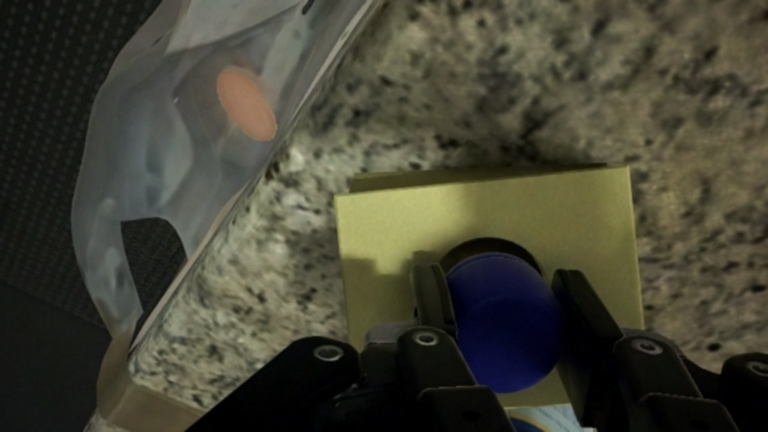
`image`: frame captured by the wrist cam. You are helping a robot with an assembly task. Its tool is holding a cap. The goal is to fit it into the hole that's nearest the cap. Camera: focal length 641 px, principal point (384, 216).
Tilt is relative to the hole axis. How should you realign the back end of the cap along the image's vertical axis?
Tilt it up
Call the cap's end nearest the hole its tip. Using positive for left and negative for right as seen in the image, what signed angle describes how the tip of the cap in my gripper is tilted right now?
7°
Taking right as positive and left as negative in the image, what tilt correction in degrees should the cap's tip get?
7°
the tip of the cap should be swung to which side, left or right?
right
